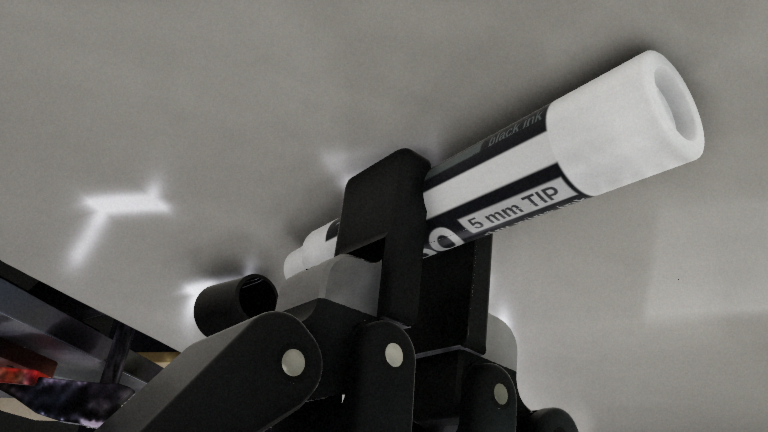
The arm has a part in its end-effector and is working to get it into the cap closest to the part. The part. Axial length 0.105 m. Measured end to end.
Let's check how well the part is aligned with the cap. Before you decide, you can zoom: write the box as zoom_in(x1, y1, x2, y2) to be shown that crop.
zoom_in(190, 180, 370, 360)
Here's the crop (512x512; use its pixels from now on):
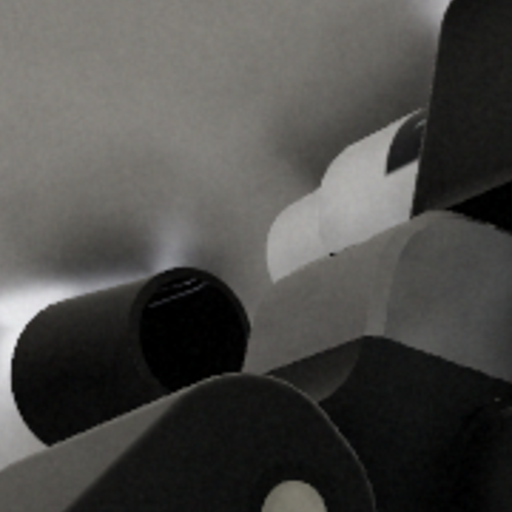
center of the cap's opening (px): (193, 337)
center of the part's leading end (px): (319, 259)
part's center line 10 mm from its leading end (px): (378, 233)
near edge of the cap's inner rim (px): (143, 357)
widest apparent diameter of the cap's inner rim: 124 px
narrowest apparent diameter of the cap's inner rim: 103 px
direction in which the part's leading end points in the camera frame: [-0.65, 0.31, 0.70]
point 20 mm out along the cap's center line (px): (306, 296)
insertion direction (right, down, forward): [-0.70, 0.30, 0.65]
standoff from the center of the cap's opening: 23.7 mm
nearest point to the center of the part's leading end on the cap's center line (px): (329, 288)
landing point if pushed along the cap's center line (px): (185, 311)
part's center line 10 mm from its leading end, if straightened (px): (384, 234)
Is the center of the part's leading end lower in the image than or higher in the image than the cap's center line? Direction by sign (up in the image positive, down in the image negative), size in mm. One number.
+2.9
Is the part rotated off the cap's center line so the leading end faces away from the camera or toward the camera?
away
